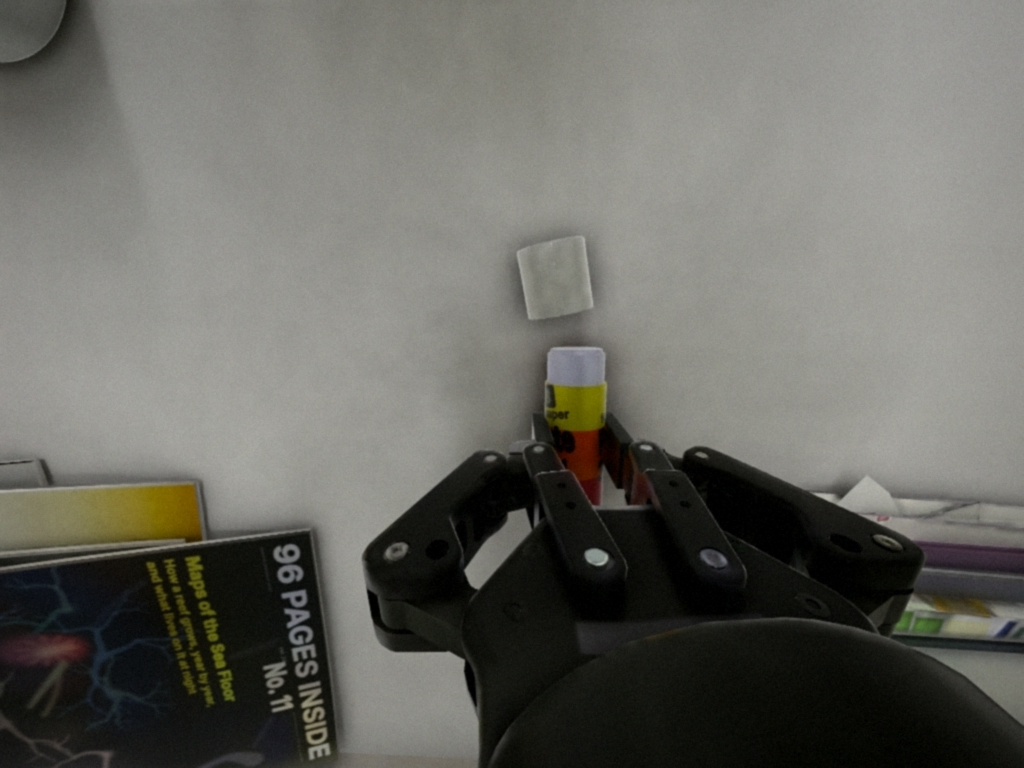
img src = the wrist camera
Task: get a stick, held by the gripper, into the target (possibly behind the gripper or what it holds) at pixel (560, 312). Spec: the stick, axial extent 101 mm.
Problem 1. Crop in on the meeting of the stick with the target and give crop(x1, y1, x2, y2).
crop(460, 260, 690, 490)
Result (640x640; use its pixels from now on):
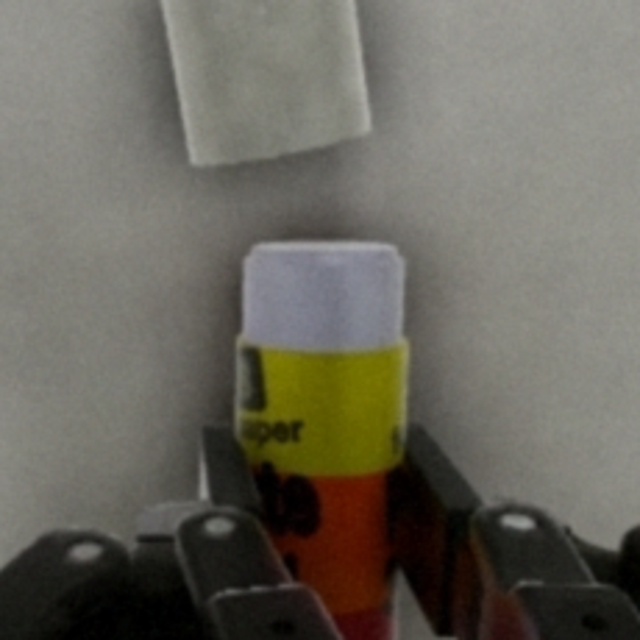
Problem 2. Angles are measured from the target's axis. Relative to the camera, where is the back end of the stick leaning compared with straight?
Toward the camera
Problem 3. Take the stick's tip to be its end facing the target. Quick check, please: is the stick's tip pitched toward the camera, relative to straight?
No
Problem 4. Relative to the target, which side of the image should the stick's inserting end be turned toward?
Left
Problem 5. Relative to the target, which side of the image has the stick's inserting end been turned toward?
Right
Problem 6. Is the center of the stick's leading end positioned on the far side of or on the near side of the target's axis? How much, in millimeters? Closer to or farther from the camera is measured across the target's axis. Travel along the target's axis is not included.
Unclear from this view: probably between 3.0 mm to the near side and 17.0 mm to the far side. I'd look again from closer, or from another side.
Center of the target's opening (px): (279, 146)
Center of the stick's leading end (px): (323, 245)
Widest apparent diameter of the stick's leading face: 146 px
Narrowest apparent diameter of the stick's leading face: 11 px
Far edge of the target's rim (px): (279, 138)
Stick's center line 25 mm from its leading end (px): (319, 388)
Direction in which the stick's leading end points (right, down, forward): [-0.01, -0.98, -0.18]
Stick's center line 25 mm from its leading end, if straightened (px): (343, 382)
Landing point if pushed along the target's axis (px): (307, 138)
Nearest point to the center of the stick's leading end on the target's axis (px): (296, 254)
